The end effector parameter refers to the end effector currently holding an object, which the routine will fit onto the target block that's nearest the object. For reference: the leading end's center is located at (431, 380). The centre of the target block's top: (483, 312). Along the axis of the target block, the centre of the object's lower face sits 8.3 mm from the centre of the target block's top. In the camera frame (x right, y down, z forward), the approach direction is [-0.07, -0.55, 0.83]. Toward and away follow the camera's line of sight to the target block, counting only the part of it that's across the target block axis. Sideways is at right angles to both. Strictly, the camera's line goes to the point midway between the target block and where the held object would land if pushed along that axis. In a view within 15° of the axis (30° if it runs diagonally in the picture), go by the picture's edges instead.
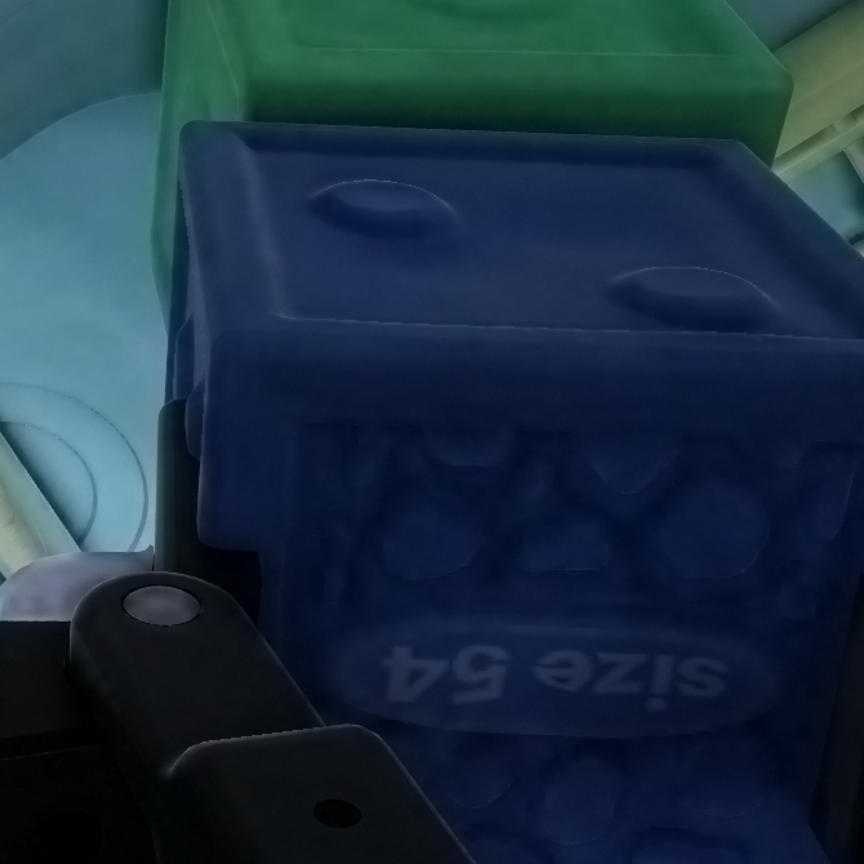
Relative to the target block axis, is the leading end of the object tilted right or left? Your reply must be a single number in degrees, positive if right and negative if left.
1
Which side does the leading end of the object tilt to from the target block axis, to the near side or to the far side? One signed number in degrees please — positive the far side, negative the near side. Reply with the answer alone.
11
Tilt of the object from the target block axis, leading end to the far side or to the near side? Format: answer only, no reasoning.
far side
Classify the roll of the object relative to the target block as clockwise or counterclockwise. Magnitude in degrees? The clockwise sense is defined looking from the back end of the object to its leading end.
counterclockwise, 1°
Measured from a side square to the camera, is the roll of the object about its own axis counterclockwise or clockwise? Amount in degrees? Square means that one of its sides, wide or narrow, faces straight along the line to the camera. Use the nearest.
clockwise, 24°
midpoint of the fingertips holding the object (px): (472, 500)
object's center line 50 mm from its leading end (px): (531, 657)
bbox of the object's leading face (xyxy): [152, 114, 746, 619]
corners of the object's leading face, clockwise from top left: (179, 114), (746, 134), (657, 619), (152, 598)
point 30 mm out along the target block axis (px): (571, 490)
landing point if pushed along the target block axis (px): (412, 335)
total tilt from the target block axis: 11°
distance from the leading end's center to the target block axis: 8 mm
